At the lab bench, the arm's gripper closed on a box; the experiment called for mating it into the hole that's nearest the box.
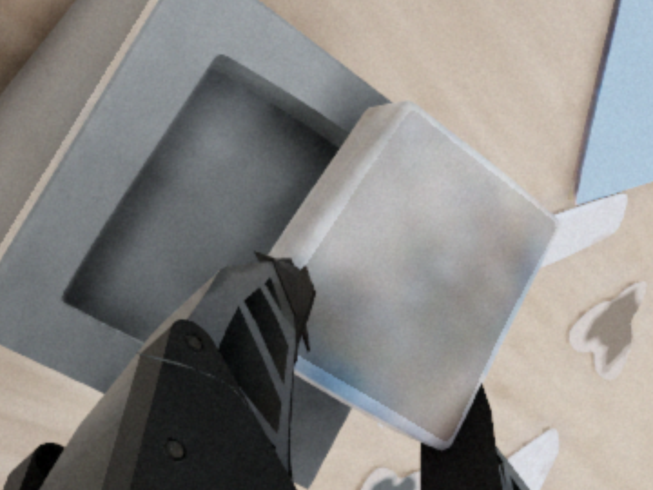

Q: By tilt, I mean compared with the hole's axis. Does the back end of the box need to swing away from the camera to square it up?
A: No
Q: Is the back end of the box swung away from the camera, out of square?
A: Yes
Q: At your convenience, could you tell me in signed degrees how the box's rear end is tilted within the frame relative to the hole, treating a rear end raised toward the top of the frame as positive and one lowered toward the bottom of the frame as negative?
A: +2°
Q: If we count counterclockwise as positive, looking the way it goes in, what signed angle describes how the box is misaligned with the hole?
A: -4°
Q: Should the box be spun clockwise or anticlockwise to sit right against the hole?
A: anticlockwise
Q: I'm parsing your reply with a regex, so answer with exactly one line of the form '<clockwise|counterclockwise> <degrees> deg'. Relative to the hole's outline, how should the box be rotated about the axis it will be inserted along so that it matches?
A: counterclockwise 4 deg
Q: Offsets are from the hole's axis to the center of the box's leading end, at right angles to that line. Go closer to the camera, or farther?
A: Closer.
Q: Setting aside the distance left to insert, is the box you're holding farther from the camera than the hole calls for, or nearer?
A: Farther
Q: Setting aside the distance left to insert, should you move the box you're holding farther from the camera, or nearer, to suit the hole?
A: Nearer
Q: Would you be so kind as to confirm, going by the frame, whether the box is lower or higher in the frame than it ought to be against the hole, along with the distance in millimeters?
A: Lower, 6.0 mm
